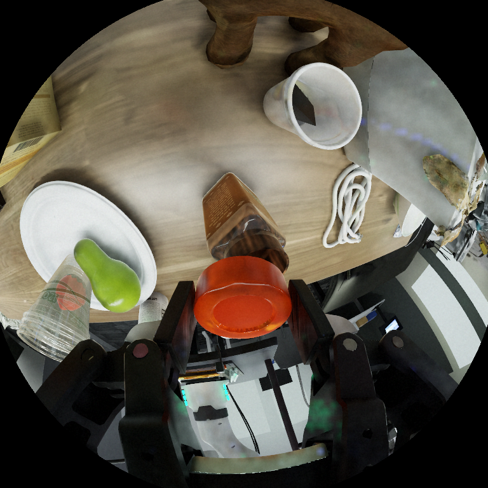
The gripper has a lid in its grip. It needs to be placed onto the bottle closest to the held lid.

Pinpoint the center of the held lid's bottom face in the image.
[241, 291]

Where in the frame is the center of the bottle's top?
[259, 271]

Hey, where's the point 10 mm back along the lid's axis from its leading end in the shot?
[242, 307]

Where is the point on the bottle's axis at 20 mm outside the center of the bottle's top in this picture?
[271, 299]

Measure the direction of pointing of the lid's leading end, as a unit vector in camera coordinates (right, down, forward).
[-0.06, -0.52, 0.85]

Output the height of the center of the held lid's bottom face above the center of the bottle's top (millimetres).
14.3

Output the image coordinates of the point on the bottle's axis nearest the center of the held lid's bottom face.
[267, 291]

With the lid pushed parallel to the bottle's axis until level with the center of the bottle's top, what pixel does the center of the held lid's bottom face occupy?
[235, 270]

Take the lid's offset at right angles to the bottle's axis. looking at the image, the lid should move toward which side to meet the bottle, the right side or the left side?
the right side

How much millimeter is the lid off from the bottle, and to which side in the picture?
12.7 mm to the left

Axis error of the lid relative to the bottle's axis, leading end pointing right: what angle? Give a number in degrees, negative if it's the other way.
8

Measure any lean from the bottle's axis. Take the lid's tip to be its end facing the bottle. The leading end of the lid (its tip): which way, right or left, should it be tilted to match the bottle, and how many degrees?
Left, 8°

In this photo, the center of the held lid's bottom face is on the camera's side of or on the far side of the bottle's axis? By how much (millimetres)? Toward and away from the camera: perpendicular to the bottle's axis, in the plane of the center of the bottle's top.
7.8 mm to the camera's side

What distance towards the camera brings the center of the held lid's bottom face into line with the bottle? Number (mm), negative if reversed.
-7.8

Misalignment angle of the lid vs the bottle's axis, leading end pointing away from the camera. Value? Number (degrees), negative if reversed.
11

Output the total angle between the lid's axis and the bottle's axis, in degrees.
14
